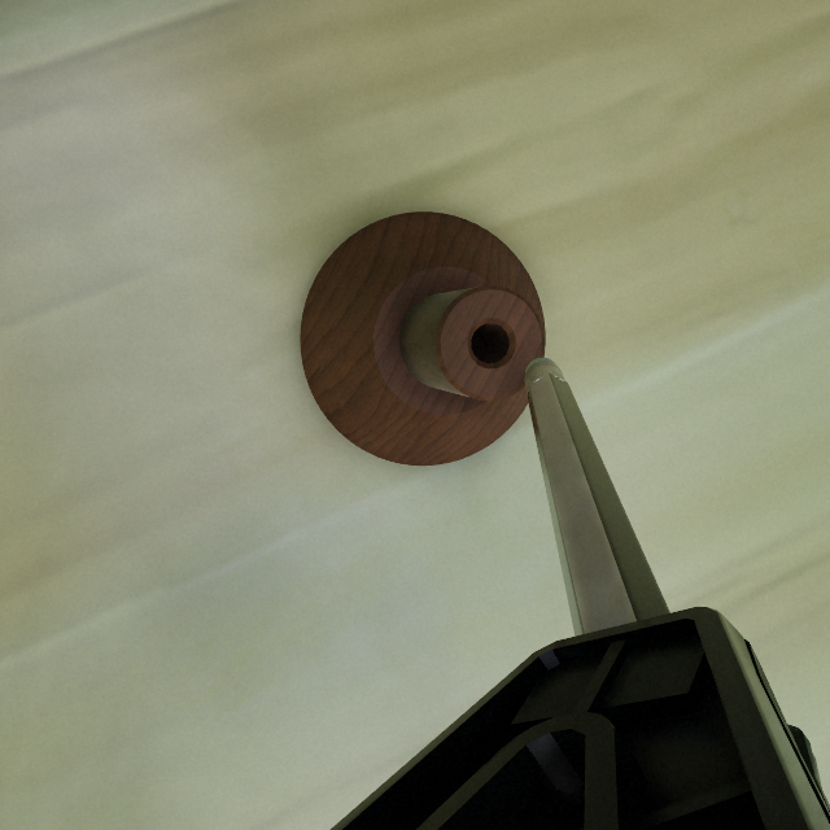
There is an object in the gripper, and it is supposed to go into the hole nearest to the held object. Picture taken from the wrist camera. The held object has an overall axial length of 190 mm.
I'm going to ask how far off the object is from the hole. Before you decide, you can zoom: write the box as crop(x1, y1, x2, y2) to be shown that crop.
crop(450, 280, 690, 520)
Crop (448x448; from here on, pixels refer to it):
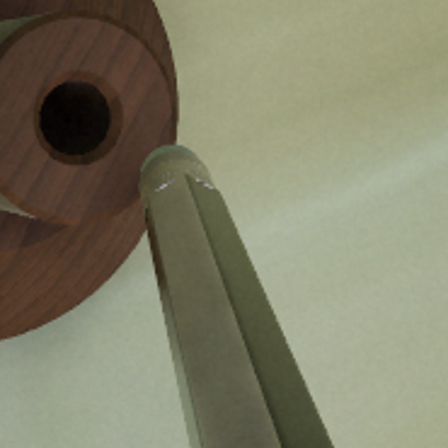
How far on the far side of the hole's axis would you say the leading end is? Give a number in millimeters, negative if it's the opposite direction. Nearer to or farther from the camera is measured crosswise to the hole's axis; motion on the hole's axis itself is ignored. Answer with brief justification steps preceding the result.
Leading end at (171, 172), hole at (78, 118)
Gap along the axis ≈ 21.2 mm
Pushed straight in, it lands at (104, 164)
Its miss has a component of 29.8 px farther from the camera
Scale that way ≈ 7.82 px/mm
Offset = 29.8 / 7.82 = 3.8 mm
=> 3.8
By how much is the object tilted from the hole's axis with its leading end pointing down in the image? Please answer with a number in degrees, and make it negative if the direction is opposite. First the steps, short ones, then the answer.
Leading end at (171, 172)
50 mm back along its center line: (212, 303)
If it were straight, that would be at (423, 204)
The difference has a component of 115.6 px down in the image
At about 13.1 px/mm, that's 115.6 / 13.1 = 8.8 mm
Its rear end leans asin(8.8 / 50) = 10° that way, so its leading end points up in the image
=> -10
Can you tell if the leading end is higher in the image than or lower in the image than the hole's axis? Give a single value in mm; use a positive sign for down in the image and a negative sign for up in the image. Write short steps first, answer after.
Leading end at (171, 172), hole at (78, 118)
Gap along the axis ≈ 21.2 mm
Pushed straight in, it lands at (104, 164)
Its miss has a component of 43.7 px down in the image
Scale that way ≈ 8.28 px/mm
Offset = 43.7 / 8.28 = 5.3 mm
=> 5.3
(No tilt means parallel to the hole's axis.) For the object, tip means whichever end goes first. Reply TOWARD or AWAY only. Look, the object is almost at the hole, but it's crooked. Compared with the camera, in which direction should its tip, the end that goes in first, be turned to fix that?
TOWARD
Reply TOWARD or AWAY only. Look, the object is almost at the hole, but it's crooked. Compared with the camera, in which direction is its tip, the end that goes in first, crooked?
AWAY
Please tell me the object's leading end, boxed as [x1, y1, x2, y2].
[139, 142, 202, 203]
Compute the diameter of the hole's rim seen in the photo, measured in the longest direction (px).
85 px
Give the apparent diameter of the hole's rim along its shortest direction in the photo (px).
80 px
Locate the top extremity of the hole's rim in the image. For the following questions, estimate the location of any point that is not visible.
(82, 75)
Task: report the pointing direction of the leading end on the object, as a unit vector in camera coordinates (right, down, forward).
[0.09, -0.25, 0.96]
